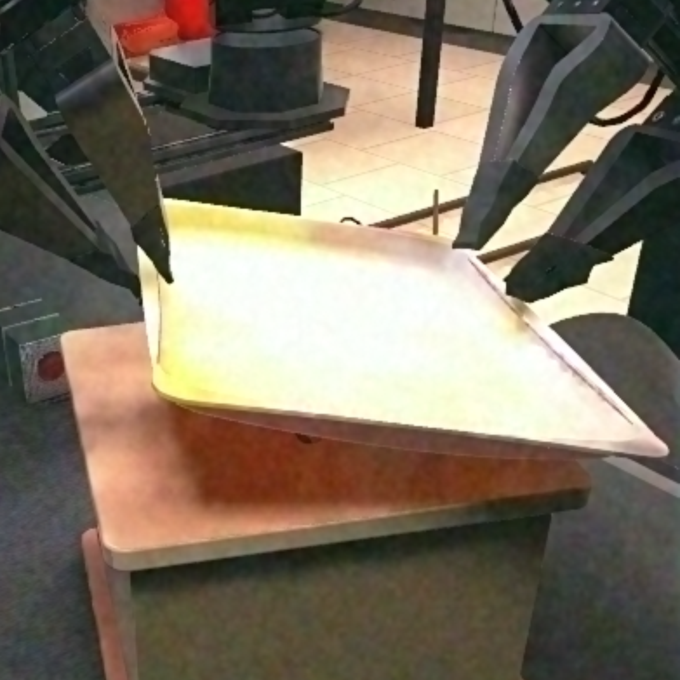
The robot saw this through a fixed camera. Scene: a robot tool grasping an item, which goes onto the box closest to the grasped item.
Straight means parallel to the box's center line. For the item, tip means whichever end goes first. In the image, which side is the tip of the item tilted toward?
Left
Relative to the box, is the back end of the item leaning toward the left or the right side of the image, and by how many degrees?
Toward the right side, 11 degrees
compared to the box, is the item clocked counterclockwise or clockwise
clockwise
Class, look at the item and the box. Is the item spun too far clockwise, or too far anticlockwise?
clockwise
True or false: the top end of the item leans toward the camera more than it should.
False
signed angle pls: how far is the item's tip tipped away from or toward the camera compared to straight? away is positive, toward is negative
-7°
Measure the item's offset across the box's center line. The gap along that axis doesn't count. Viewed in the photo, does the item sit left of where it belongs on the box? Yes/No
No
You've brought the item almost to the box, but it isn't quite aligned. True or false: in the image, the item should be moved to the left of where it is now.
True
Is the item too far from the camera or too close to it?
Too far from the camera, by 14.2 mm.
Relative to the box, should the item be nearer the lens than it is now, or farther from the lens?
Nearer
